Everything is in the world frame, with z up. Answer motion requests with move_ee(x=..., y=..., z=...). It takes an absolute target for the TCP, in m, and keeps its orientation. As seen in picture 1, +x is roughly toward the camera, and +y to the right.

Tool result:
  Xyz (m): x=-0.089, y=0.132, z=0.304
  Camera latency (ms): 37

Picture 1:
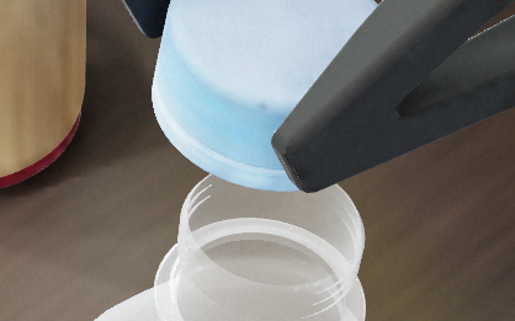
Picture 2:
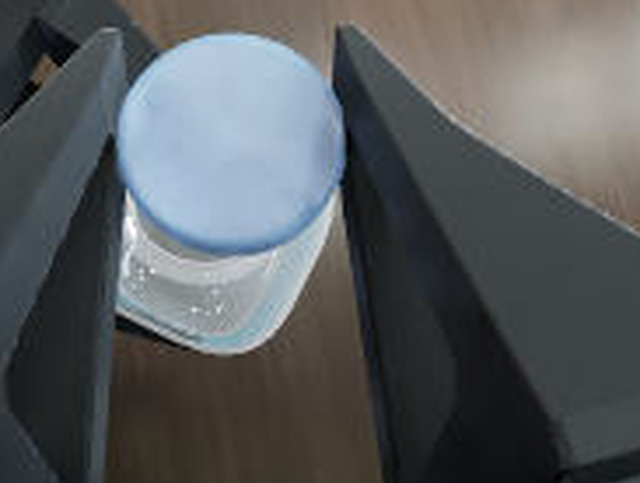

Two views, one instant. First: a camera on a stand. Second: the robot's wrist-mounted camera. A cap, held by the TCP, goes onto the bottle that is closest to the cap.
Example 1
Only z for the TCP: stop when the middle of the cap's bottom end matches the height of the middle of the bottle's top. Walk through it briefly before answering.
Now at x=-0.089, y=0.132, z=0.304
Move by x=0.000, y=0.000, z=-0.020
x: -0.089 + 0.000 = -0.089
y: 0.132 + 0.000 = 0.132
z: 0.304 - 0.020 = 0.284
Answer: move_ee(x=-0.089, y=0.132, z=0.284)
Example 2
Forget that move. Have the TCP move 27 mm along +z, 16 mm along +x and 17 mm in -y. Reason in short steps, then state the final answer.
Now at x=-0.089, y=0.132, z=0.304
Move by x=0.016, y=-0.017, z=0.027
x: -0.089 + 0.016 = -0.073
y: 0.132 - 0.017 = 0.115
z: 0.304 + 0.027 = 0.331
Answer: move_ee(x=-0.073, y=0.115, z=0.331)
